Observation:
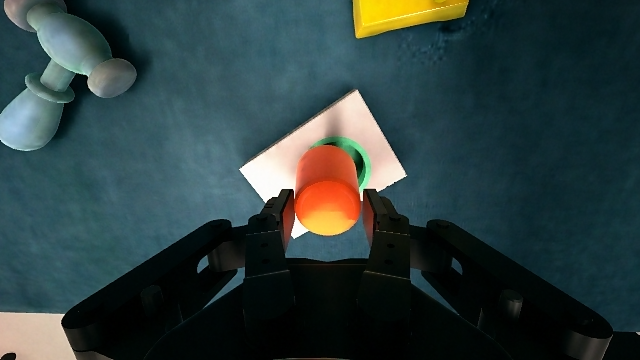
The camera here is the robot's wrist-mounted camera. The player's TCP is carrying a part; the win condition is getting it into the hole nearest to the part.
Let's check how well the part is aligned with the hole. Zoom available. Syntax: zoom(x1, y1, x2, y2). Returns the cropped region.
zoom(270, 100, 430, 260)
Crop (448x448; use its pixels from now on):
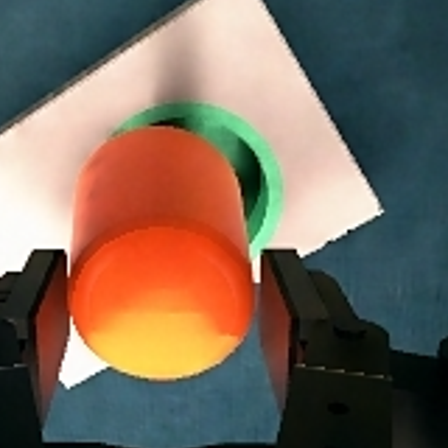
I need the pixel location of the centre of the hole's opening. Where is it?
[184, 199]
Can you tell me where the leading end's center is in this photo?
[157, 205]
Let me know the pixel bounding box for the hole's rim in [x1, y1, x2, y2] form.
[102, 117, 268, 274]
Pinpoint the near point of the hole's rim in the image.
[185, 117]
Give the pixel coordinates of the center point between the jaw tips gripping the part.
[163, 299]
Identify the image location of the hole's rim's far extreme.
[183, 274]
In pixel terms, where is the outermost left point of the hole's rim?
[101, 199]
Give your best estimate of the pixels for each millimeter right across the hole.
3.6
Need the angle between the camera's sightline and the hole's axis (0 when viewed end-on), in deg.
18°
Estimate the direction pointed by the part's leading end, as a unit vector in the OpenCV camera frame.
[0.03, -0.43, 0.90]
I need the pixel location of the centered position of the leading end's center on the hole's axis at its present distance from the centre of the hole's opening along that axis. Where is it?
[184, 204]
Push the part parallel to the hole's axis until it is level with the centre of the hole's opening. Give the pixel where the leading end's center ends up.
[157, 200]
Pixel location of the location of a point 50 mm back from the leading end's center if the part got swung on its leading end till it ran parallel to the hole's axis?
[152, 282]
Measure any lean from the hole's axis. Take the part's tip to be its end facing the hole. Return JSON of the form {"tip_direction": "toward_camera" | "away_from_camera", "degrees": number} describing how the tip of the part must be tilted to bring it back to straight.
{"tip_direction": "away_from_camera", "degrees": 5}
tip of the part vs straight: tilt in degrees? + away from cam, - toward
-5°
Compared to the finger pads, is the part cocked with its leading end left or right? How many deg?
0°
